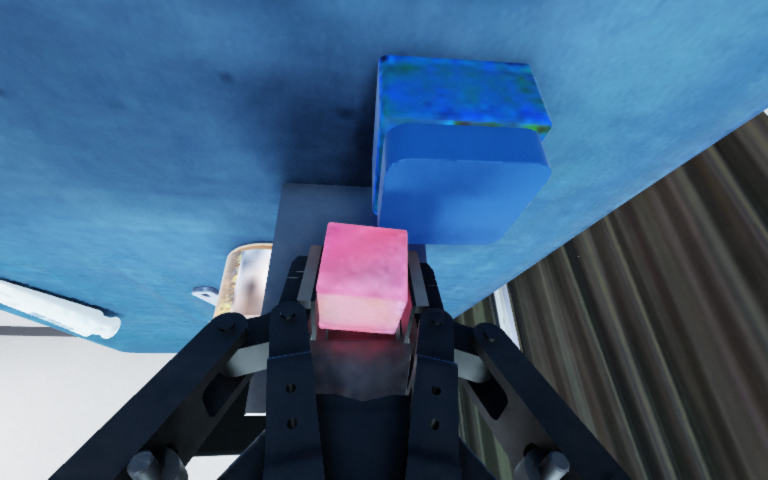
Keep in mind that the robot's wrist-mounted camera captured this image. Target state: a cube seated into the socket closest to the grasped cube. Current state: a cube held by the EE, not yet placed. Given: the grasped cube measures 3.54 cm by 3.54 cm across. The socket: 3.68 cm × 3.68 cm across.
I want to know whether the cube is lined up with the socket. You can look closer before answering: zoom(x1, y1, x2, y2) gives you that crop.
zoom(310, 250, 460, 400)
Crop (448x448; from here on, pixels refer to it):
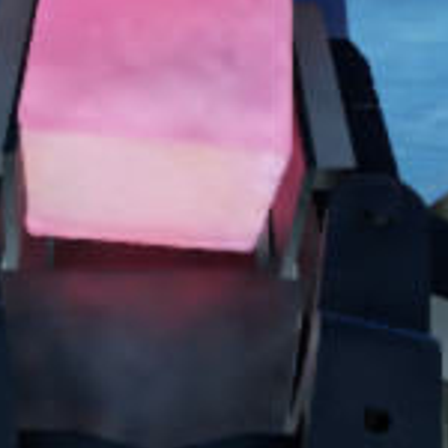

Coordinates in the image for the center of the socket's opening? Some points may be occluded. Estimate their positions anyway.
(160, 160)

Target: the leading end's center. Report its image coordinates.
(149, 142)

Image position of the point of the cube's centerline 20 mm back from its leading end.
(157, 81)

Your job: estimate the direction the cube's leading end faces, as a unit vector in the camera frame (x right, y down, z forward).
[-0.12, 0.59, 0.80]

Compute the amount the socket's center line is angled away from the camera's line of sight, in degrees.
18

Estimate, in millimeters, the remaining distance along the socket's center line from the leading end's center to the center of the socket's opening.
8.5 mm

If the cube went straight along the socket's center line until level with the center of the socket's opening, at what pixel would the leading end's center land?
(148, 157)

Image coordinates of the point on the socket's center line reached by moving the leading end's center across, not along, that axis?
(162, 144)

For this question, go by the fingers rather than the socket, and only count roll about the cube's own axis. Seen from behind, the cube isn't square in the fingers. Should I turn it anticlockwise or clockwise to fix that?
anticlockwise

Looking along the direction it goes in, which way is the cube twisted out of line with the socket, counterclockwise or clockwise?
It's twisted 4° clockwise out of line.

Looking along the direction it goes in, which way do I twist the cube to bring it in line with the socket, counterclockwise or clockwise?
Twist it 4° counterclockwise.

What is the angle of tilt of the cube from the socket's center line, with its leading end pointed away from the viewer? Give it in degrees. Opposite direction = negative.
-8

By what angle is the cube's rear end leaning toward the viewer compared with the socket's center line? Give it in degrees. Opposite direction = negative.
-8

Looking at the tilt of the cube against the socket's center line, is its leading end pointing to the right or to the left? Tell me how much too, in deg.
1° left

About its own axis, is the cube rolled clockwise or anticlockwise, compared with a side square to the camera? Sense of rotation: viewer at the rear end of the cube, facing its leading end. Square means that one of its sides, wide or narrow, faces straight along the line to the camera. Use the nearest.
Anticlockwise

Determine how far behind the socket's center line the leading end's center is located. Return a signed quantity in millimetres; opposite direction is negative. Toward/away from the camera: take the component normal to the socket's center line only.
0.2

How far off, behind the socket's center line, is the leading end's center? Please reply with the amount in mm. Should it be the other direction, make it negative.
0.2

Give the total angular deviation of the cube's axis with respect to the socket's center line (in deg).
8
